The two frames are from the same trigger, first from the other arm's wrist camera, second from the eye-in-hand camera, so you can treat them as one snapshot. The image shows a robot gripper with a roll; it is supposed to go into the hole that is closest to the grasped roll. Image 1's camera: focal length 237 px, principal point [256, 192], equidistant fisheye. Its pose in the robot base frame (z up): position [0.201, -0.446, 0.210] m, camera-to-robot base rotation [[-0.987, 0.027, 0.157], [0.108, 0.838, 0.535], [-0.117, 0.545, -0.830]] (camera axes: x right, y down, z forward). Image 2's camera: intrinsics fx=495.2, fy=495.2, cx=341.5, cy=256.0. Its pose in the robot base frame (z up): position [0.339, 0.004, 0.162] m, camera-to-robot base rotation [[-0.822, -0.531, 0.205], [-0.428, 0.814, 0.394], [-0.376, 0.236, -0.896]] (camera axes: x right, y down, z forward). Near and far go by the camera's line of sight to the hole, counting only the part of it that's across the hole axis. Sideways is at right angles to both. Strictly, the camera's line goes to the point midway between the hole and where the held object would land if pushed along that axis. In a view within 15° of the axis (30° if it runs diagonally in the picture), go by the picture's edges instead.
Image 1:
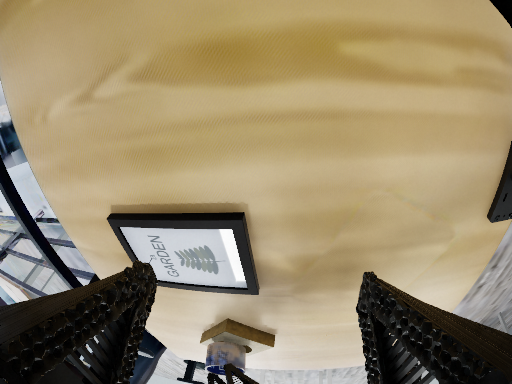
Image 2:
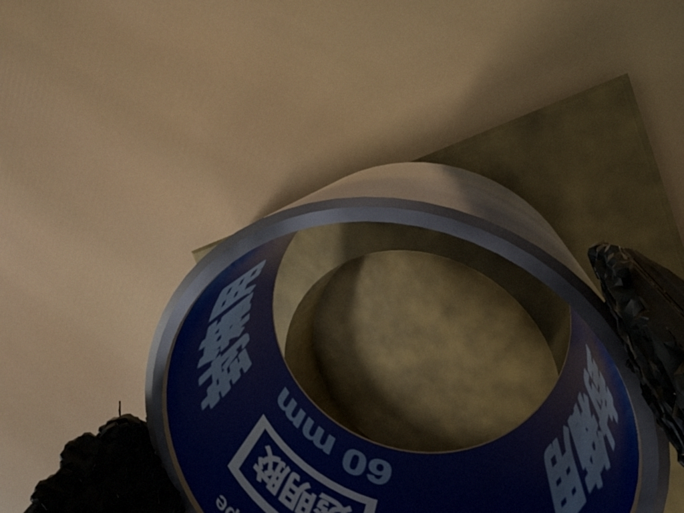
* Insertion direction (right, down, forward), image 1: [0.12, -0.55, 0.83]
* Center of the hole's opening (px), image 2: [408, 386]
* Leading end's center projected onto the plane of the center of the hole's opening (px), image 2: [423, 307]
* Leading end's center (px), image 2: [411, 324]
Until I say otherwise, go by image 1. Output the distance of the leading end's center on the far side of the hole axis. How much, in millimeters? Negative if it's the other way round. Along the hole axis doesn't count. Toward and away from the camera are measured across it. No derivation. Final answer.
-21.6
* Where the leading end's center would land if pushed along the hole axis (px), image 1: [227, 343]
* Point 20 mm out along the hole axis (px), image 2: [388, 422]
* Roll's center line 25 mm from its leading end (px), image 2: [398, 370]
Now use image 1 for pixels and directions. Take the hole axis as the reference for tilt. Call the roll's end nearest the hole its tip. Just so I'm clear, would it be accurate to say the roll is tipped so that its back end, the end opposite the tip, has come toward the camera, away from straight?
Yes
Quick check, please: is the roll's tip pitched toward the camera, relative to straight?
No
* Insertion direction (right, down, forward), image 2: [0.38, -0.24, 0.90]
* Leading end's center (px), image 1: [226, 349]
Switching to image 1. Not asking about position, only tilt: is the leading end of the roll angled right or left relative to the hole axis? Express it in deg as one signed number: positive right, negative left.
-7
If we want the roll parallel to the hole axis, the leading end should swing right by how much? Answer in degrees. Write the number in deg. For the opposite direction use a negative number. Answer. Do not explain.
7
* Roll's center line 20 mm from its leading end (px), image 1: [225, 357]
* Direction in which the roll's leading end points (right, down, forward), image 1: [-0.01, -0.50, 0.87]
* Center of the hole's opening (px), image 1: [233, 347]
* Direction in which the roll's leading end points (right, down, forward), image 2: [0.24, -0.27, 0.93]
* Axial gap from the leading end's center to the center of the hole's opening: 13.8 mm
